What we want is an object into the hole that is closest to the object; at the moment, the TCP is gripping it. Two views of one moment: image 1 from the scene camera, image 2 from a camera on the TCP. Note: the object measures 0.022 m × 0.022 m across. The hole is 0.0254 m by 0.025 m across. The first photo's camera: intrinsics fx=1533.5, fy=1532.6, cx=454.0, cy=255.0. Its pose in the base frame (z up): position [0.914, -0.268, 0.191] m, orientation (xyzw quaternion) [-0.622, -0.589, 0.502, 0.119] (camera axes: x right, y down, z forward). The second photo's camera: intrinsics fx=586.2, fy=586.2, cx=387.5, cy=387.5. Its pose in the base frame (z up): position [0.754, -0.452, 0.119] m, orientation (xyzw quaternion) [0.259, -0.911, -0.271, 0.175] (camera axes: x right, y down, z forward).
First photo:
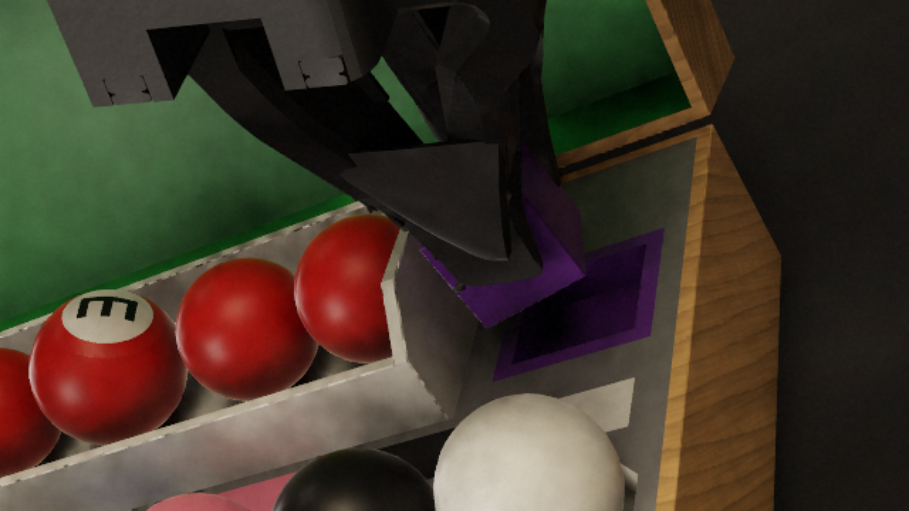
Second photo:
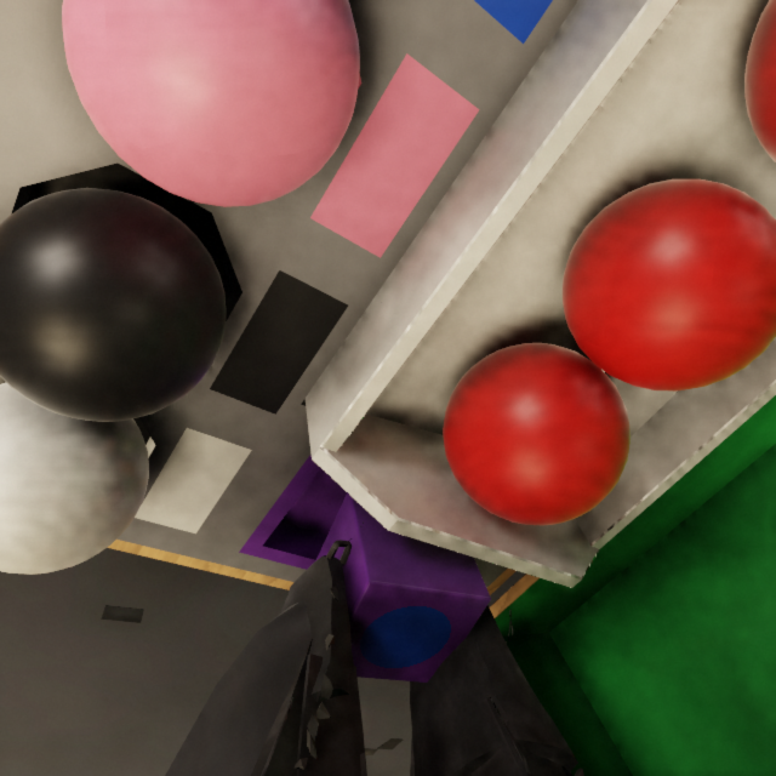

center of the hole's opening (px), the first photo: (580, 303)
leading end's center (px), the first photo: (534, 269)
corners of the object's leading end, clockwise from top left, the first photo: (486, 263), (581, 210), (588, 276), (486, 331)
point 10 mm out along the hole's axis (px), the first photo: (556, 264)
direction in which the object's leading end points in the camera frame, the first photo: [0.57, 0.68, 0.46]
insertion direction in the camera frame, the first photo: [0.48, 0.74, 0.47]
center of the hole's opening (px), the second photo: (345, 523)
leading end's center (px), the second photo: (381, 540)
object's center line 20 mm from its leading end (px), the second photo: (403, 627)
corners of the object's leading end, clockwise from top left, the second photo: (348, 486), (455, 507), (410, 587), (308, 572)
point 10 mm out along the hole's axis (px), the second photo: (351, 563)
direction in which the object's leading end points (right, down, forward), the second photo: [-0.19, -0.50, 0.85]
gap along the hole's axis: 8 mm
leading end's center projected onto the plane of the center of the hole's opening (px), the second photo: (374, 509)
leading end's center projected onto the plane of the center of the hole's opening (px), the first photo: (554, 300)
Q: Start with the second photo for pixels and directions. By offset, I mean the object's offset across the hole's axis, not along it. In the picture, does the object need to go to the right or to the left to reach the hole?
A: It needs to go to the left.
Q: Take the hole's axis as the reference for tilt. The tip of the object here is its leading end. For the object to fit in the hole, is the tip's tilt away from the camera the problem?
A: Yes
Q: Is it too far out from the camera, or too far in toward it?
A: Too far in toward the camera, 2 mm.
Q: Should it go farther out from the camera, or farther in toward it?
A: Farther out from the camera, 2 mm.
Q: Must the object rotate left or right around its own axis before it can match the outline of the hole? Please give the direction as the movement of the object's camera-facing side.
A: right
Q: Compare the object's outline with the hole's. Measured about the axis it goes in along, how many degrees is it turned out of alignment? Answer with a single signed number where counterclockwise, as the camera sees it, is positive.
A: +11.3 degrees
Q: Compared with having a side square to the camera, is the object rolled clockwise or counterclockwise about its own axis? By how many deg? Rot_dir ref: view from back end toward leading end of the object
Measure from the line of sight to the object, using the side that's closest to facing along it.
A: clockwise, 32.6°
